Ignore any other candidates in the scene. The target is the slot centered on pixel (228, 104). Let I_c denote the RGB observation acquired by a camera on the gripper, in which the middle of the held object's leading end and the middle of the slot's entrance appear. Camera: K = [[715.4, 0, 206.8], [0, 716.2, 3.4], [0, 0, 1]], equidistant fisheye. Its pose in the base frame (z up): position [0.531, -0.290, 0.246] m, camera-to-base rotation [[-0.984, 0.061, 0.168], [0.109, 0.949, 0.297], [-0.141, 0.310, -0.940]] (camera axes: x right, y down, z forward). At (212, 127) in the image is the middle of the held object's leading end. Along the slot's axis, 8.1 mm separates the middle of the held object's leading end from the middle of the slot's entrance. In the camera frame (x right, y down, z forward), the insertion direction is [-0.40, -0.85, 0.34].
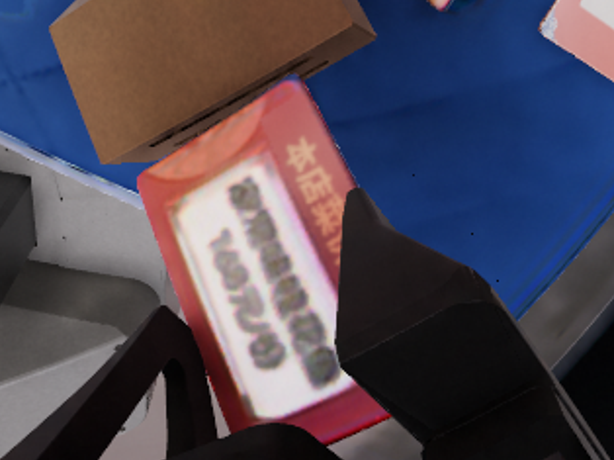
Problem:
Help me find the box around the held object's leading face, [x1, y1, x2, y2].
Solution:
[135, 70, 296, 177]

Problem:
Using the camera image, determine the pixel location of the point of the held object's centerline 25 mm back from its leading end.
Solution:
(247, 206)

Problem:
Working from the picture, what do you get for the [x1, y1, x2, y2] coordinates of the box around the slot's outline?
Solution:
[147, 55, 315, 146]

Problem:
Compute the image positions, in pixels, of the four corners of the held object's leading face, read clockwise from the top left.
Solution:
(135, 175), (293, 70), (296, 73), (139, 177)

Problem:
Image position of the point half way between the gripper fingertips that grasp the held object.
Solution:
(267, 270)

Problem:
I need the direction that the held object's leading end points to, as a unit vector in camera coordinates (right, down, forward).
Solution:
[-0.35, -0.73, 0.59]

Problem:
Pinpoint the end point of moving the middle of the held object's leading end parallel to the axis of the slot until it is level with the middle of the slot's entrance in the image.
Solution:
(200, 100)

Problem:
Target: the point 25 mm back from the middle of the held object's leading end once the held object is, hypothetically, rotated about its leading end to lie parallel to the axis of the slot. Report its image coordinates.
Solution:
(251, 210)

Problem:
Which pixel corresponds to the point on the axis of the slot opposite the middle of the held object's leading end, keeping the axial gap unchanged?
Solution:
(239, 128)

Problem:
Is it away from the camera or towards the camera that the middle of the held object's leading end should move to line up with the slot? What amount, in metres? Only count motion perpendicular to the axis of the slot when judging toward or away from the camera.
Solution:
Hard to tell from this view: probably between 0.0110 m away and 0.0230 m away. I'd look again from closer, or from another side.

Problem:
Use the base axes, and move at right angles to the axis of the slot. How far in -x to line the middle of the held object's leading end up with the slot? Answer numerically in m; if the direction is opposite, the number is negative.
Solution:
+0.0047

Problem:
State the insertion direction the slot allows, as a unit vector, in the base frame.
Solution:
[0.40, -0.75, -0.53]

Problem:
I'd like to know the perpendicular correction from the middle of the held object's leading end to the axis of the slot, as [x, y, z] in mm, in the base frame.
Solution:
[-4.7, 9.6, -17.2]

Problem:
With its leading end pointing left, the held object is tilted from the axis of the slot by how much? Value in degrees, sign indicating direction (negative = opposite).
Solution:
-1

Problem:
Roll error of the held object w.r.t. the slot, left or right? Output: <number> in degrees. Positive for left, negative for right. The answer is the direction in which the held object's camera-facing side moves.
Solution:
0

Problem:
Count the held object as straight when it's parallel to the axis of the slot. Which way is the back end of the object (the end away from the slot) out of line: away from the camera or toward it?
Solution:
Toward it

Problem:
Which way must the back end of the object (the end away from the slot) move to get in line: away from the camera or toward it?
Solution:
Away from the camera

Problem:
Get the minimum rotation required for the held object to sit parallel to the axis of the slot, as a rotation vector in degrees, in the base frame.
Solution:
[-15, -5, -4]
